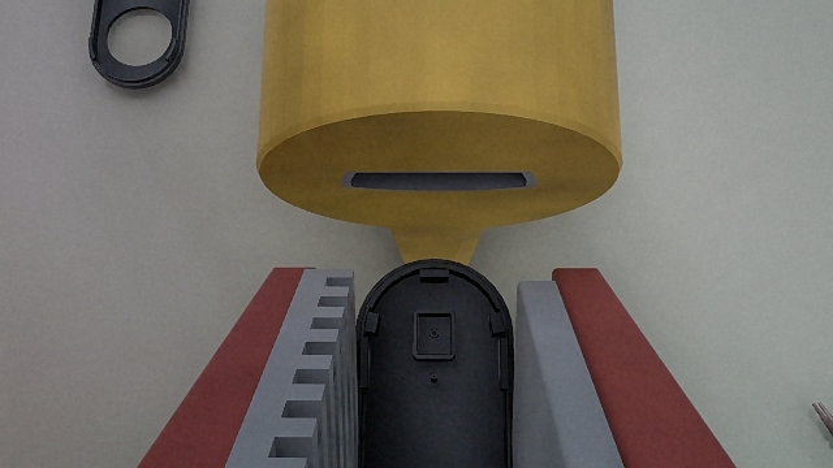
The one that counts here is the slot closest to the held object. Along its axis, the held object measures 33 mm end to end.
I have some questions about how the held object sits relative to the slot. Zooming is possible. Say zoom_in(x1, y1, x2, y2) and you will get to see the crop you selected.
zoom_in(160, 48, 580, 468)
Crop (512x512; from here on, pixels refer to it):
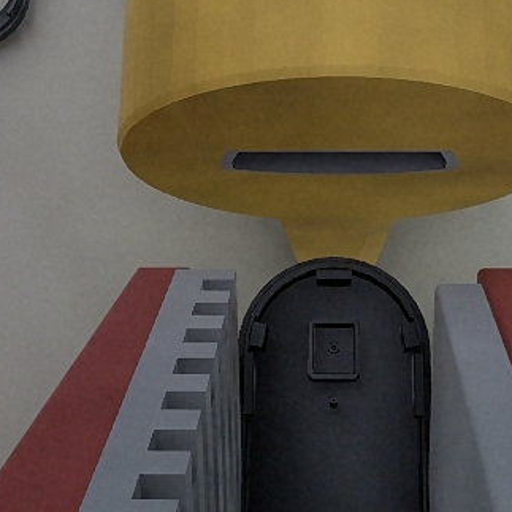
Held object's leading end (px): (333, 256)
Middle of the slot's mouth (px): (339, 163)
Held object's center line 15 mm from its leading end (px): (333, 458)
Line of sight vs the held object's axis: 74.6°
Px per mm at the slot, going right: 13.7
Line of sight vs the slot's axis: 71.1°
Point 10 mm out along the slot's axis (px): (339, 297)
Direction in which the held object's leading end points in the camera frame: [0.01, -0.96, 0.29]
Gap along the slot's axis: 6 mm
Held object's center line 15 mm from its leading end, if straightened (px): (333, 459)
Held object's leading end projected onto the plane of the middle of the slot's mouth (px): (334, 182)

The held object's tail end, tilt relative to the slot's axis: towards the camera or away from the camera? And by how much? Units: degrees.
Towards, 1.4°

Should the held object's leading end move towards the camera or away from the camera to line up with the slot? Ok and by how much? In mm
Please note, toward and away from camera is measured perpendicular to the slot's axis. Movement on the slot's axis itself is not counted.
Towards, 5 mm

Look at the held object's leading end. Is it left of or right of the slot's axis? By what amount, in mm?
0 mm

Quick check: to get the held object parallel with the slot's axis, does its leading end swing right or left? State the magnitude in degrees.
Left, 0.1°
